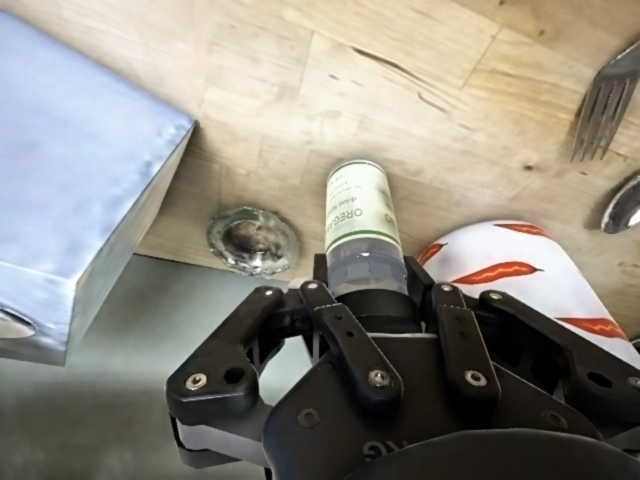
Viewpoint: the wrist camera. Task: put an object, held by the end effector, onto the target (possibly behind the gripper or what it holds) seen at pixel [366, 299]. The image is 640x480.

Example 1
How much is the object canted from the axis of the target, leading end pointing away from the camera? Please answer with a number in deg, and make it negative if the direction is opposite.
-1

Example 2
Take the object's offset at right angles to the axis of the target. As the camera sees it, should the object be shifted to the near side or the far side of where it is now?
the near side

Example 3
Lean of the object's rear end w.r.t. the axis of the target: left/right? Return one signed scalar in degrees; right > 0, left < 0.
1

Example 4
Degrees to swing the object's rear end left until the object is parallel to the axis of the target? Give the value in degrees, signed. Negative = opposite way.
1

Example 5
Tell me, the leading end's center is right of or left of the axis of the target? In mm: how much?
0 mm
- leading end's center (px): (369, 313)
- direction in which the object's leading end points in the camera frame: [0.00, -0.75, 0.66]
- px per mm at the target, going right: 1.9
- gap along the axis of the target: 7 mm
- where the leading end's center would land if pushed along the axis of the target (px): (367, 302)
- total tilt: 1°
